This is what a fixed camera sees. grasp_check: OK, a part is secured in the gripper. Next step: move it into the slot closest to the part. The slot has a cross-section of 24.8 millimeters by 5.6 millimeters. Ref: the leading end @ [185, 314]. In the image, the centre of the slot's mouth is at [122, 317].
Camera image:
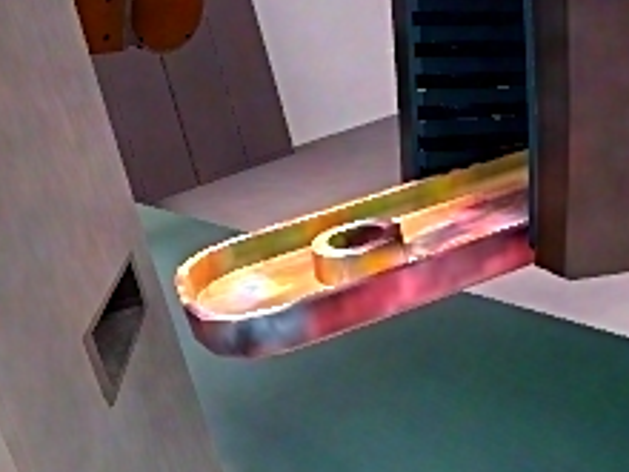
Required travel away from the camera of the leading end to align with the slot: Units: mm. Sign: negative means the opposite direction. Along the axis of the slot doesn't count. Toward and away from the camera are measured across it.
-5.6

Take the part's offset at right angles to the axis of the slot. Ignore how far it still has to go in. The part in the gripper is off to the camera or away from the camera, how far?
Away from the camera, 5.6 mm.

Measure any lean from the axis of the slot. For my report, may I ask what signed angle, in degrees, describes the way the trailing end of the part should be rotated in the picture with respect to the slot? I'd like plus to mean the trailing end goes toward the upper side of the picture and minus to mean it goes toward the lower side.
-3°

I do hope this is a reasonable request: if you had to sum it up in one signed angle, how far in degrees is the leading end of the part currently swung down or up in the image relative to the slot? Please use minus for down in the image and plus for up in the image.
-3°

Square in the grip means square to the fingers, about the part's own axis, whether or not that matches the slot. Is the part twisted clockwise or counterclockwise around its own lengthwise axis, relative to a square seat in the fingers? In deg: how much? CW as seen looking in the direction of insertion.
counterclockwise, 5°

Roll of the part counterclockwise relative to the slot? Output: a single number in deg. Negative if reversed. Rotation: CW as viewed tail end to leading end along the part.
6

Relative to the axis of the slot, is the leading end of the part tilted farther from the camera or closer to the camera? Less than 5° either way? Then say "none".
closer
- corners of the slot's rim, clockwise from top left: [129, 260], [144, 305], [113, 392], [91, 333]
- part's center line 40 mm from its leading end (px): [514, 204]
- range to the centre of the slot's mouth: 7.7 cm
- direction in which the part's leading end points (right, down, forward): [-0.94, 0.31, -0.11]
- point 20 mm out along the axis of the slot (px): [316, 263]
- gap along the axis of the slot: 5.5 mm
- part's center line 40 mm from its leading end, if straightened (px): [541, 215]
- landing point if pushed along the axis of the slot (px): [137, 327]
